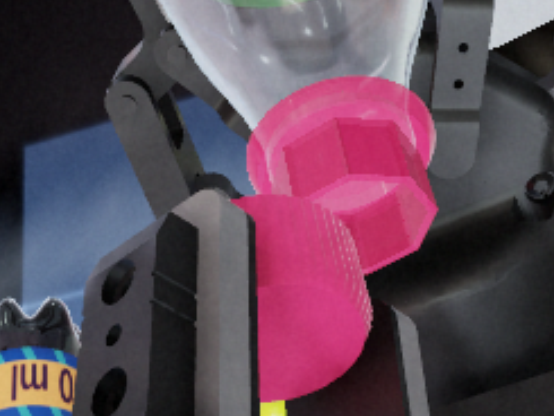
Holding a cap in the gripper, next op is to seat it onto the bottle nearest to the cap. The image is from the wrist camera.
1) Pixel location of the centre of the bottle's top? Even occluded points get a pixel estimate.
(359, 227)
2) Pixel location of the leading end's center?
(257, 267)
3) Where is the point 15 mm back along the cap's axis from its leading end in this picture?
(271, 342)
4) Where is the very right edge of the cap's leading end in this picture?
(354, 245)
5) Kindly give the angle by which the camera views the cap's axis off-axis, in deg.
47.5°
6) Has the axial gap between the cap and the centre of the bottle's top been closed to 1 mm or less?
No
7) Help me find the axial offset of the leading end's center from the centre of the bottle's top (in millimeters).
6 mm
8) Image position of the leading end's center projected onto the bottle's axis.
(366, 254)
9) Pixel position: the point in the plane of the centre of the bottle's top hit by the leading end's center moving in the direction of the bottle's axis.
(253, 239)
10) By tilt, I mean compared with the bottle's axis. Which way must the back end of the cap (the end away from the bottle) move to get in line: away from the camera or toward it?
Away from the camera
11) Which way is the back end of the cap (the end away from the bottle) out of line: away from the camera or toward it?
Toward it
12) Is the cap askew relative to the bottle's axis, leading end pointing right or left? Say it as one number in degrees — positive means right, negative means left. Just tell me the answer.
-0.7
